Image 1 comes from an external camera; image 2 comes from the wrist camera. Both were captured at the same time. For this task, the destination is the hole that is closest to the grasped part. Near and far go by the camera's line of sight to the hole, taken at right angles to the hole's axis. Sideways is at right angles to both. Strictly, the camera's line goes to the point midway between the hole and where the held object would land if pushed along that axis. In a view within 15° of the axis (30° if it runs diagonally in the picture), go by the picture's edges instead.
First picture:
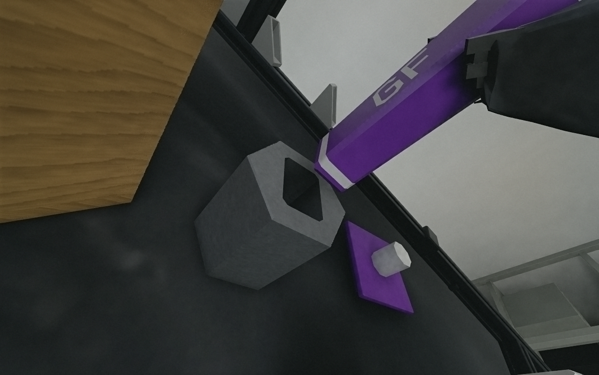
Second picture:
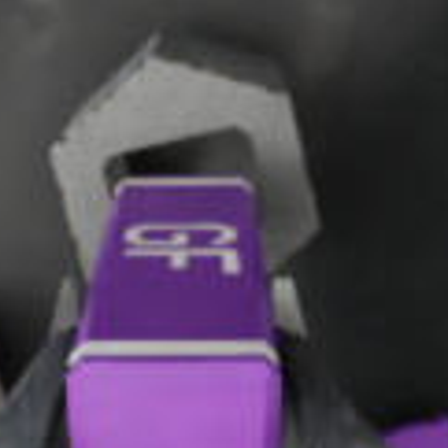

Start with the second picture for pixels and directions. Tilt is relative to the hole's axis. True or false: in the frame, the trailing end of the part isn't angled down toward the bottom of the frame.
False
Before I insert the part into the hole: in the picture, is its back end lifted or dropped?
Dropped
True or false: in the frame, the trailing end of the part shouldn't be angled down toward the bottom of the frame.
True
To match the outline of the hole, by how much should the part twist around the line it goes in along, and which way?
Anticlockwise, 13°.
